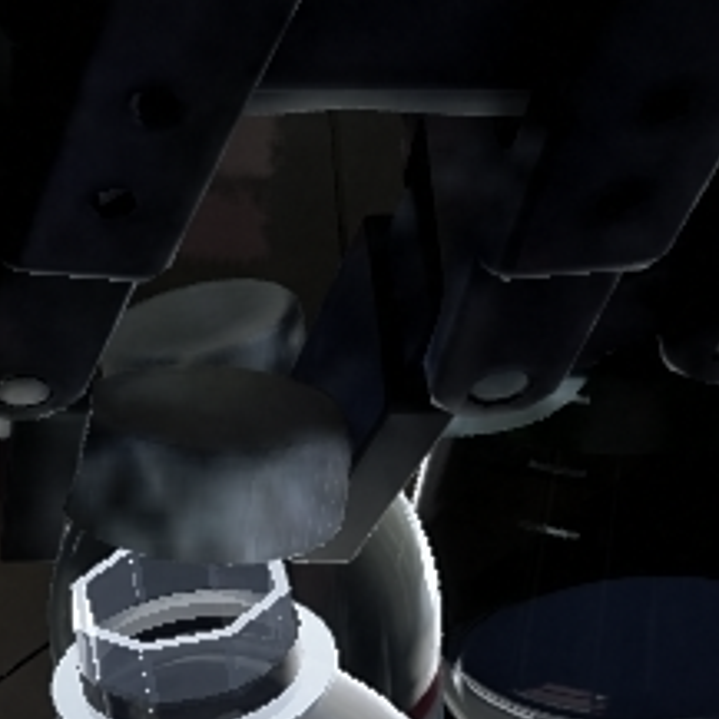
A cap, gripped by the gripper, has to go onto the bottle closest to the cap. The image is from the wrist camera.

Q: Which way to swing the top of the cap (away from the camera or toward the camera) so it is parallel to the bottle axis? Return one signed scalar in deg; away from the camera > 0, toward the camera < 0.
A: -5

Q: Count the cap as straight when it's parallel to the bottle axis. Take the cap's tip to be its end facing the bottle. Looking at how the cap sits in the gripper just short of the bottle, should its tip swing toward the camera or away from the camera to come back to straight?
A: Its tip should swing 5° away from the camera.
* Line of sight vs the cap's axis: 67°
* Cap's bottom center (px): (199, 506)
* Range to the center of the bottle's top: 15.4 cm

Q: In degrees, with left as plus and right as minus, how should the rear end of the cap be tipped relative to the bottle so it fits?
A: +14°

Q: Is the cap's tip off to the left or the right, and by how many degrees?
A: The left, 14°
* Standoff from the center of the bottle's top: 7 mm
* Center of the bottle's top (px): (176, 585)
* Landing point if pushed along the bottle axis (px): (207, 563)

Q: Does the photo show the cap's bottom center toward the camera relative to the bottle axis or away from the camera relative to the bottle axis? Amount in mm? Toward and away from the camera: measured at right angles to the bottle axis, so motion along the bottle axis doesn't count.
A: Away, 4 mm
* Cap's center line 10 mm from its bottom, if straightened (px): (186, 422)
